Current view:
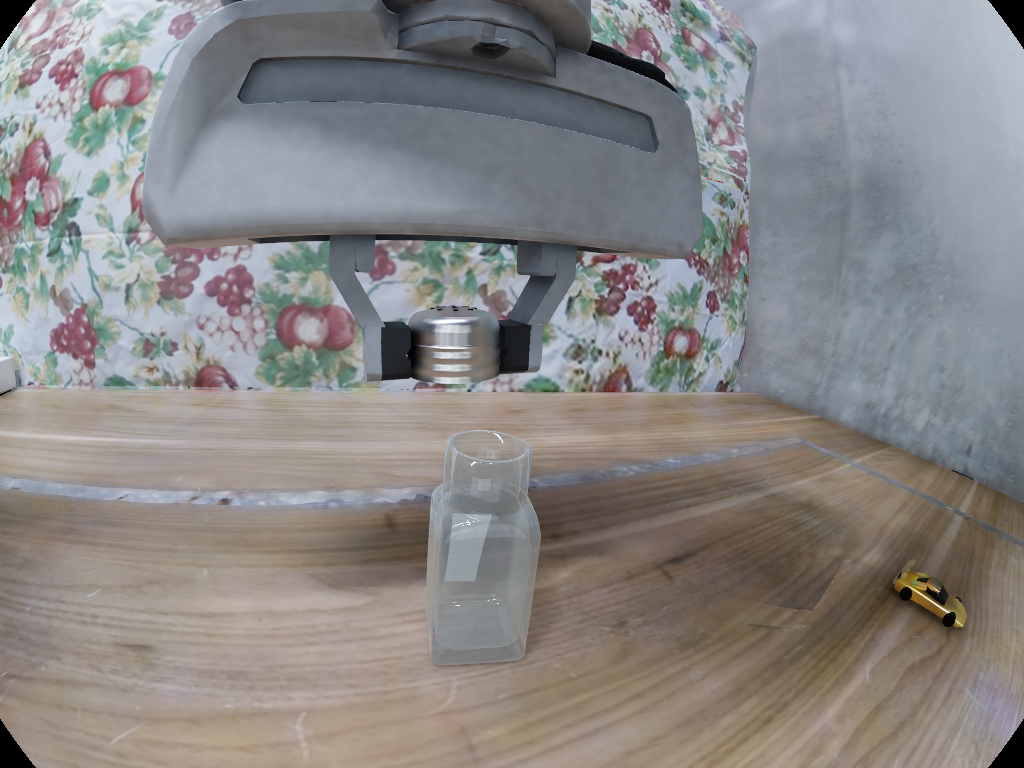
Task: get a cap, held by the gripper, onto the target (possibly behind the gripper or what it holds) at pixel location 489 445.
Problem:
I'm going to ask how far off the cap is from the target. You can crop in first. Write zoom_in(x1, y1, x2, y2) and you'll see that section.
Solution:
zoom_in(330, 200, 640, 510)
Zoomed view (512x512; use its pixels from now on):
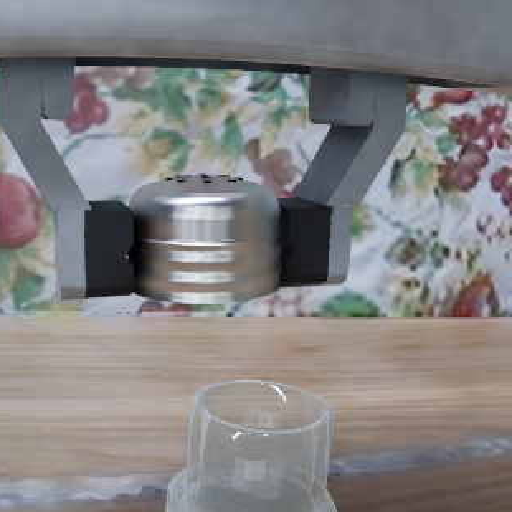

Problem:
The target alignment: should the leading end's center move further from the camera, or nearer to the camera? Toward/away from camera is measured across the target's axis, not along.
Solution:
Nearer

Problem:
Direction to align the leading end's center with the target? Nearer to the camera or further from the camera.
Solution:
Nearer

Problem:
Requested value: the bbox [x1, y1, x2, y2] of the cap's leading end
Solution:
[126, 266, 281, 303]

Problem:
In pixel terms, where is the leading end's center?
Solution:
[203, 283]

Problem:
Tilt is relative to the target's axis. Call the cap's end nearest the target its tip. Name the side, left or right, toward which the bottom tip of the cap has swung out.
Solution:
right

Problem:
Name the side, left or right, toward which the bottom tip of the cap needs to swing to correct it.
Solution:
left

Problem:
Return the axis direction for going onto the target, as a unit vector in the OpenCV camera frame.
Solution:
[-0.11, 0.97, 0.23]

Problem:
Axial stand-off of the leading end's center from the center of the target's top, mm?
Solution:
23 mm

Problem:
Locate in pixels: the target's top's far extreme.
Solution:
[261, 380]

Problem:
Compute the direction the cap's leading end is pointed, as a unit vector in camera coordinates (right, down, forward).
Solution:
[-0.03, 0.96, 0.26]

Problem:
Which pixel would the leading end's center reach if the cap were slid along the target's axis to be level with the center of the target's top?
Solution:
[196, 386]

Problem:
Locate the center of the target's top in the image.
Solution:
[263, 405]
